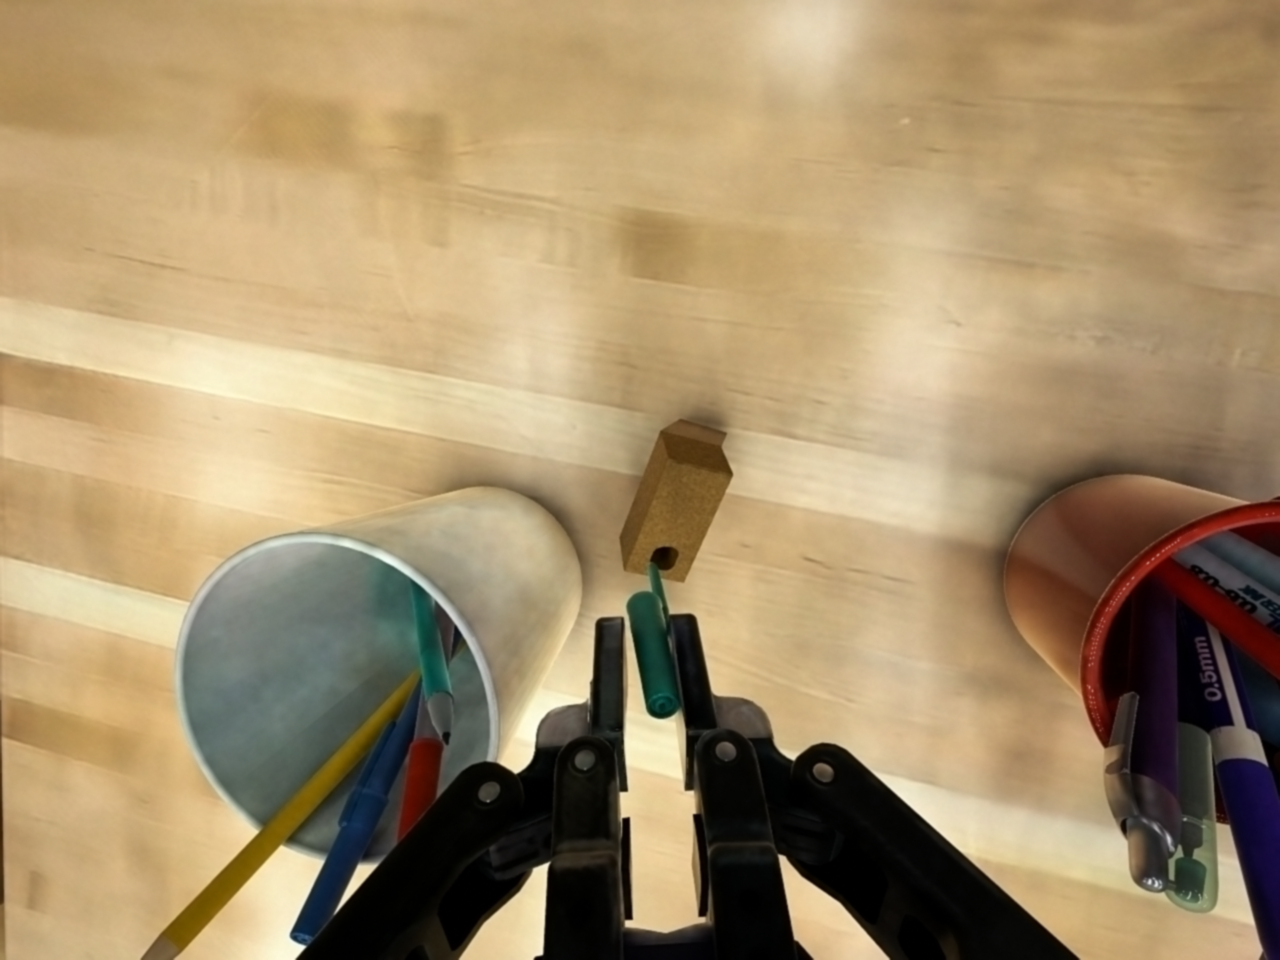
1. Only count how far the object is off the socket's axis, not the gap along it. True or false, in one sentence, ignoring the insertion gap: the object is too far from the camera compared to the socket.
False, it is not too far from the camera.
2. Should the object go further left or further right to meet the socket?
right
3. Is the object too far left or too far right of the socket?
left
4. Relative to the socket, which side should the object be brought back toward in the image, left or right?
Right
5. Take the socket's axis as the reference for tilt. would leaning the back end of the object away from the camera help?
yes
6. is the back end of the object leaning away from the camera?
no
